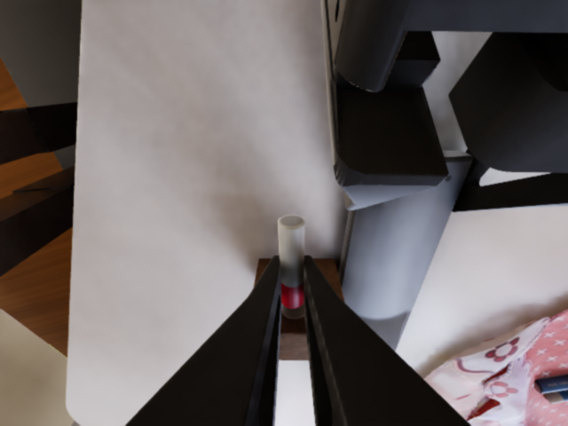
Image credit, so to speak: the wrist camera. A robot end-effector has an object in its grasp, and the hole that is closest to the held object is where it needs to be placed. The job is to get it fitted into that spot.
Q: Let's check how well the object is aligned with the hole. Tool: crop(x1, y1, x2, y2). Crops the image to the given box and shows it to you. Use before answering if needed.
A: crop(250, 240, 350, 340)
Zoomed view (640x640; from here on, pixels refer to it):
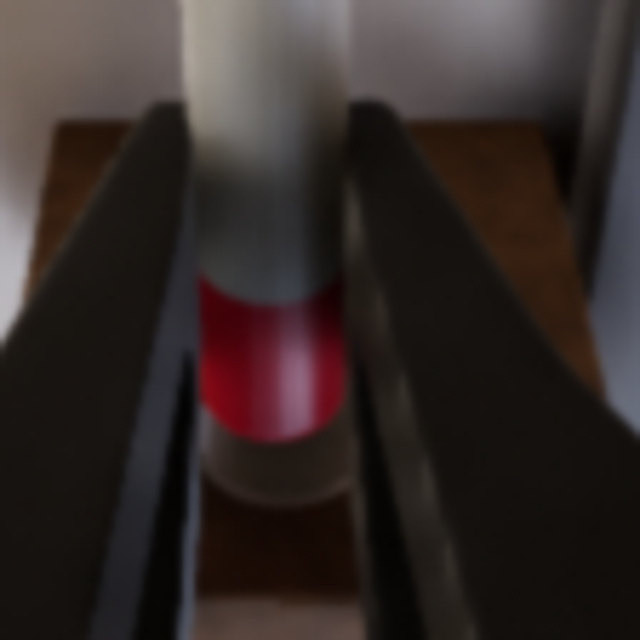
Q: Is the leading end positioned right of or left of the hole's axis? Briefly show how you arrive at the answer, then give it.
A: Leading end at (273, 398), hole at (282, 426)
Gap along the axis ≈ 4.7 mm
Pushed straight in, it lands at (273, 443)
Its miss has a component of 9.4 px left
Scale that way ≈ 13.52 px/mm
Offset = 9.4 / 13.52 = 0.7 mm
Answer: left
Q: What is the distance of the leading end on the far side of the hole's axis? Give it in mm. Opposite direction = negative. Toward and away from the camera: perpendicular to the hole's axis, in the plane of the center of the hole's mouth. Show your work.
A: Leading end at (273, 398), hole at (282, 426)
Gap along the axis ≈ 4.7 mm
Pushed straight in, it lands at (273, 443)
Its miss has a component of 16.8 px towards the camera
Scale that way ≈ 10.96 px/mm
Offset = 16.8 / 10.96 = 1.5 mm
Answer: -1.5
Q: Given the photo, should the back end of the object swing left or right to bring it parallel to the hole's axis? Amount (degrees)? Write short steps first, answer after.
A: Leading end at (273, 398)
30 mm back along its center line: (267, 69)
If it were straight, that would be at (269, 66)
The difference has a component of 1.8 px left
At about 15.88 px/mm, that's 1.8 / 15.88 = 0.1 mm
Its back end leans asin(0.1 / 30) = 0° that way
Answer: 0°
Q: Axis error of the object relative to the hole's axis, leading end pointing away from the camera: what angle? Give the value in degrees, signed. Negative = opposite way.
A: 0
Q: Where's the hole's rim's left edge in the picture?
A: (197, 426)
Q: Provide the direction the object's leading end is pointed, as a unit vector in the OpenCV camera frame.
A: [0.03, 0.87, 0.49]
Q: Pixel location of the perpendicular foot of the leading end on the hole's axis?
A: (282, 381)
